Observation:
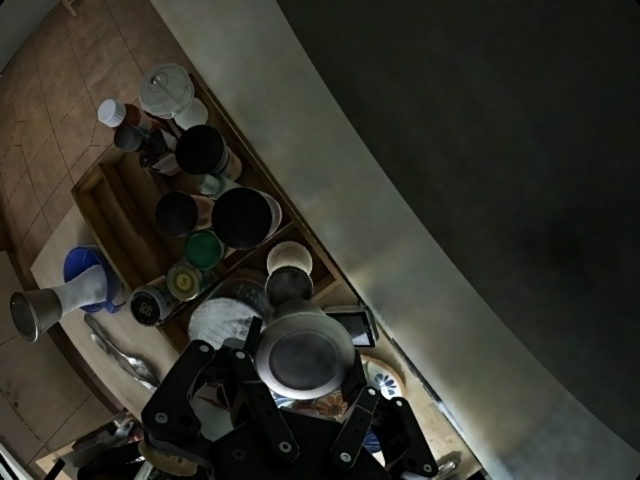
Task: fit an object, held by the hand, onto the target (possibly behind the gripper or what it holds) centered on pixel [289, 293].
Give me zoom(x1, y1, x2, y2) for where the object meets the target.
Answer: zoom(220, 220, 380, 380)
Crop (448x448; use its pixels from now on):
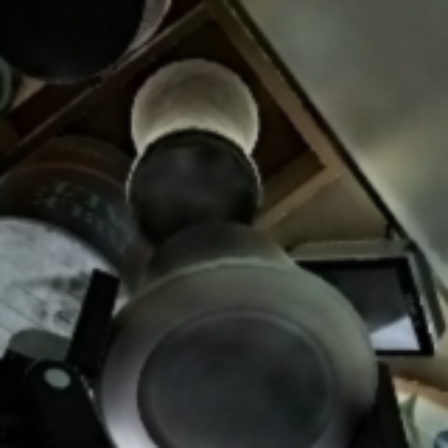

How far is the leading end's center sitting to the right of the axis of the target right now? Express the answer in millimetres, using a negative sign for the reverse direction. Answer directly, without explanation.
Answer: 6.7

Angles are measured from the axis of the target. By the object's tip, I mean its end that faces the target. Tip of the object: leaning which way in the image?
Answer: Left

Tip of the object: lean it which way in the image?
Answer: Right

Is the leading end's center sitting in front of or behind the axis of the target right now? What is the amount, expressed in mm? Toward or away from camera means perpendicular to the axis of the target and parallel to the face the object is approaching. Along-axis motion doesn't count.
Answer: behind, 18.8 mm

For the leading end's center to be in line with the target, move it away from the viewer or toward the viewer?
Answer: toward

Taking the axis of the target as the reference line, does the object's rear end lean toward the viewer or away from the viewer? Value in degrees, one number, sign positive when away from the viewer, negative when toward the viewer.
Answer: -2

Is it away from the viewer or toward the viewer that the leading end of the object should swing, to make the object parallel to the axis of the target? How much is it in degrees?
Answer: toward, 2°
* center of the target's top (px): (194, 204)
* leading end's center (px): (219, 297)
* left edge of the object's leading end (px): (138, 300)
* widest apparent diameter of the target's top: 130 px
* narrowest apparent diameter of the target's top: 122 px
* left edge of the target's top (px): (128, 206)
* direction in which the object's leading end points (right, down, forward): [-0.14, -0.07, 0.99]
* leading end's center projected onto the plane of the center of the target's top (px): (216, 256)
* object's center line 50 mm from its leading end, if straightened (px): (226, 381)
